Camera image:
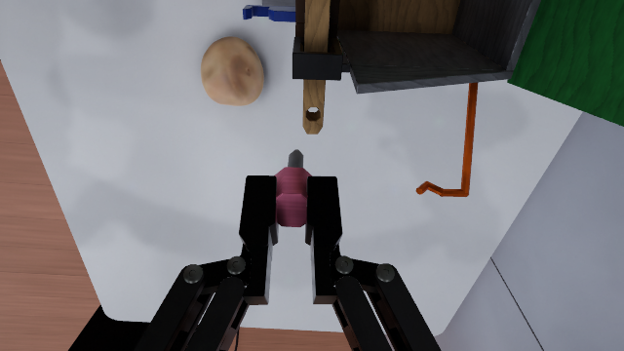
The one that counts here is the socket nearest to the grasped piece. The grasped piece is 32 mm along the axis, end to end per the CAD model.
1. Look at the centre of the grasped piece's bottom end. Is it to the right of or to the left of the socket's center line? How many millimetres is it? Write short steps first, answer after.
Leading end at (296, 151), socket at (313, 114)
Gap along the axis ≈ 32.2 mm
Pushed straight in, it lands at (298, 112)
Its miss has a component of 14.8 px to the left
Scale that way ≈ 2.32 px/mm
Offset = 14.8 / 2.32 = 6.4 mm
Final answer: Left, 6.4 mm
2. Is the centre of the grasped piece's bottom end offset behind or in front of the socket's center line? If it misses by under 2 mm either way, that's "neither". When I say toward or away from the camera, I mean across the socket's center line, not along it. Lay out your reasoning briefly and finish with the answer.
Leading end at (296, 151), socket at (313, 114)
Gap along the axis ≈ 32.2 mm
Pushed straight in, it lands at (298, 112)
Its miss has a component of 1.5 px toward the viewer
Scale that way ≈ 2.14 px/mm
Offset = 1.5 / 2.14 = 0.7 mm
Final answer: neither
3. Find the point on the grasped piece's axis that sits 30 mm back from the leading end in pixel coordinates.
(291, 206)
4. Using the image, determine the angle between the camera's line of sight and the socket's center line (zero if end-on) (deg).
25°
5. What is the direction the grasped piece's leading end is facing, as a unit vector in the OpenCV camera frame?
[0.01, -0.57, 0.82]
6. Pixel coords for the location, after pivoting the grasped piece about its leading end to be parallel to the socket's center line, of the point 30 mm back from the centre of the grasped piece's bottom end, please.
(294, 207)
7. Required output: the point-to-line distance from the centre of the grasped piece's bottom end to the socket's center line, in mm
6.4 mm
